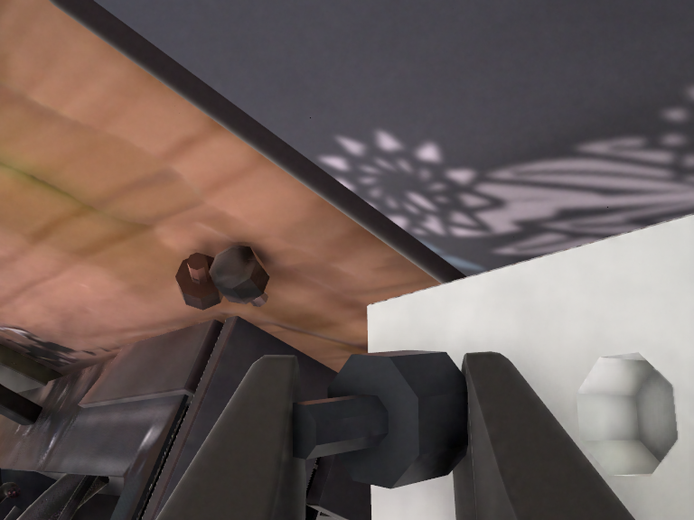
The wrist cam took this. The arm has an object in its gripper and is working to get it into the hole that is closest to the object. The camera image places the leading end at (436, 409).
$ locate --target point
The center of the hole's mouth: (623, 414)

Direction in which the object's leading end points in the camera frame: [0.73, 0.02, 0.68]
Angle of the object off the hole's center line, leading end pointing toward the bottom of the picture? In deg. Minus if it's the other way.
-6
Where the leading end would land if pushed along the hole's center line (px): (603, 412)
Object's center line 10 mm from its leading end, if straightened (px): (330, 407)
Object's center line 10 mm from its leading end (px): (346, 423)
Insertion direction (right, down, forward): [0.85, 0.11, 0.52]
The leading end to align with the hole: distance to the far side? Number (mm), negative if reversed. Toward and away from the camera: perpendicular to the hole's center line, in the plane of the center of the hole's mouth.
-2.3
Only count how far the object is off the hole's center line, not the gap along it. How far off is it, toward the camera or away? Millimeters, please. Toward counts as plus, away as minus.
-2.3 mm
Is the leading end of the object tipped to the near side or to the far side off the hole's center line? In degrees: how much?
11° to the far side
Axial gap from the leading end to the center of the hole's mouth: 19.9 mm
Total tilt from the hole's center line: 13°
